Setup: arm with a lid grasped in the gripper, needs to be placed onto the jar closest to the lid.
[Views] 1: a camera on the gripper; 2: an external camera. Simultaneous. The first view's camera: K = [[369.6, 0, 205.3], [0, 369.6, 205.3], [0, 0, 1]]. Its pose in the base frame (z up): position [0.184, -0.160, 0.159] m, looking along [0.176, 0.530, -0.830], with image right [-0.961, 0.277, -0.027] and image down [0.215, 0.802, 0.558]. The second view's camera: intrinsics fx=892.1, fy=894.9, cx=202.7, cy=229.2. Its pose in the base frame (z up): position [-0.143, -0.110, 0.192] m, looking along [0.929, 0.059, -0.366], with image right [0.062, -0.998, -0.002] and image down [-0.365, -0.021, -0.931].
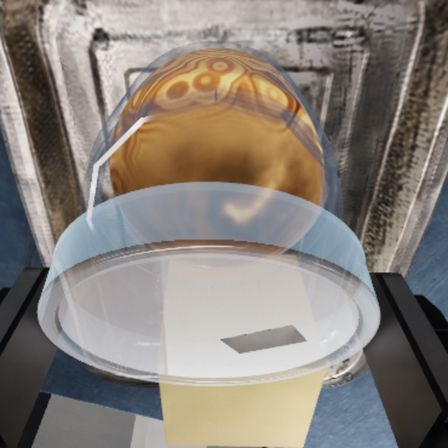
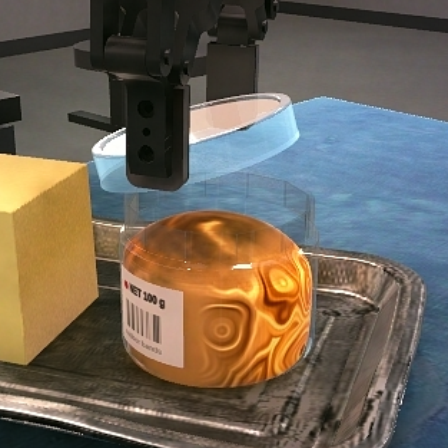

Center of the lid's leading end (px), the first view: (208, 287)
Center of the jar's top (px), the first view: (211, 224)
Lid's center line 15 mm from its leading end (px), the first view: (207, 340)
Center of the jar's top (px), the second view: (219, 199)
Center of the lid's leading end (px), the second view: (199, 157)
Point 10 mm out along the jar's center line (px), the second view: (219, 176)
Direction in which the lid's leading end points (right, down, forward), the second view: [0.25, 0.93, 0.28]
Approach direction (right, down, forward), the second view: [0.00, 0.93, 0.37]
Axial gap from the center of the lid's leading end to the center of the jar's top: 0.0172 m
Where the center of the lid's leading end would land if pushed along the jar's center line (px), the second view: (199, 197)
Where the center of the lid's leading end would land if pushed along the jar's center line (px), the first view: (209, 247)
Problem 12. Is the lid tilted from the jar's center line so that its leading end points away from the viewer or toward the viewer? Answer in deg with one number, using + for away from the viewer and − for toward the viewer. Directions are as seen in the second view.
-4.4
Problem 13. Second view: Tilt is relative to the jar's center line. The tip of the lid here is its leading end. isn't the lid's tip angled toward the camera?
yes
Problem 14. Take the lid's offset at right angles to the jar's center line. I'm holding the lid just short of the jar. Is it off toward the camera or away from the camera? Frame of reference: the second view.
It's off away from the camera.
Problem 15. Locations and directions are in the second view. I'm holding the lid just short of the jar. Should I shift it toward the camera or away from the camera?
I should shift it toward the camera.
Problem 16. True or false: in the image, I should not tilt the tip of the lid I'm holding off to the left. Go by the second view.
False
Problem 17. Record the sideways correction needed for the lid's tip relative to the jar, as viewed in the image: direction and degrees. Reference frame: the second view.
Left, 14.4°
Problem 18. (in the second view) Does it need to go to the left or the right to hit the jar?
right
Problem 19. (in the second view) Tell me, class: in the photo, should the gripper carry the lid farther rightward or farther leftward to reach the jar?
It should carry it farther rightward.
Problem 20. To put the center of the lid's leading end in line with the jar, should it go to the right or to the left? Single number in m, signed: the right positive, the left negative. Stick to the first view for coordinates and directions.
0.0003
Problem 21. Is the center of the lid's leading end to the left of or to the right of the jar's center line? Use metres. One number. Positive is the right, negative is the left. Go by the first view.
-0.0003
